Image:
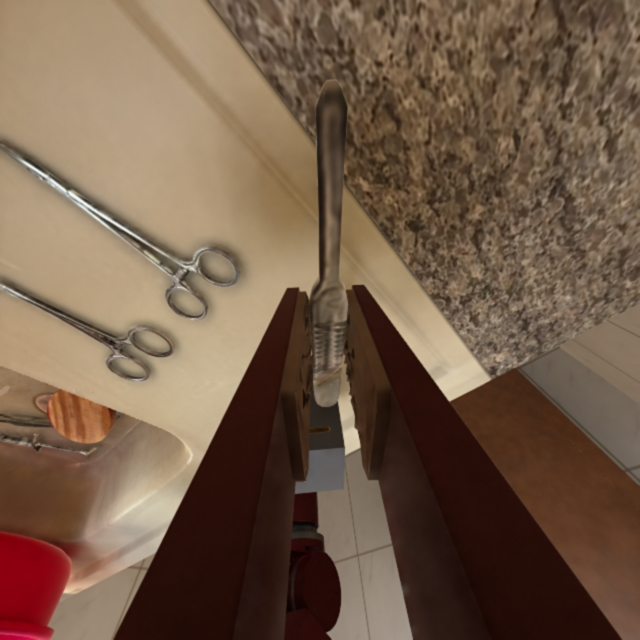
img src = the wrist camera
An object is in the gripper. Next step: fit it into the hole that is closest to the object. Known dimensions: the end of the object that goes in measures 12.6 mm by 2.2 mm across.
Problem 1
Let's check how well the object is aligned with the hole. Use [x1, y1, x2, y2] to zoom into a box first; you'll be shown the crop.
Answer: [270, 330, 390, 450]
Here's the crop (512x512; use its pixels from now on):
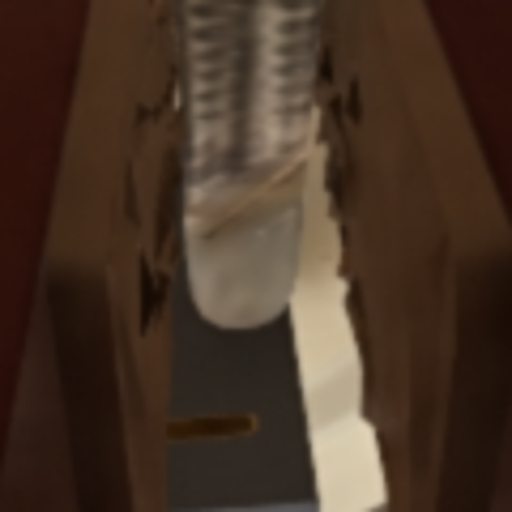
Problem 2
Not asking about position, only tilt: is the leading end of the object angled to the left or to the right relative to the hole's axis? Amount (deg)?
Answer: 0°
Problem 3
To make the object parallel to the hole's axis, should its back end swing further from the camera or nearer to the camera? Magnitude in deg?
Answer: 23° further
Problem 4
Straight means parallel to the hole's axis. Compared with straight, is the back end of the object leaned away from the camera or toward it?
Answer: Toward the camera
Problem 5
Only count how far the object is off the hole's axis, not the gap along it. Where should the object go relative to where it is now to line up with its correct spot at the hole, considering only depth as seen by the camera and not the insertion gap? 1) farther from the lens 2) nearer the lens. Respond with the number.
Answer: 2
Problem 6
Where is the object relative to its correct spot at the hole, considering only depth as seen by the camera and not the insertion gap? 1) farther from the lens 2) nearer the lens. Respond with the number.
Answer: 1
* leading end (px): (242, 322)
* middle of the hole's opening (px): (205, 427)
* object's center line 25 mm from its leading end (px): (243, 268)
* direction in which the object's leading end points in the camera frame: [0.02, 0.55, 0.83]
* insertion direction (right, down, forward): [0.05, 0.83, 0.56]
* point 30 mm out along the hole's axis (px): (194, 293)
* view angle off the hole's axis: 31°
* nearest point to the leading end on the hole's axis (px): (198, 346)
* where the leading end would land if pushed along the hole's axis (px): (246, 404)
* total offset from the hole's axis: 6.8 mm
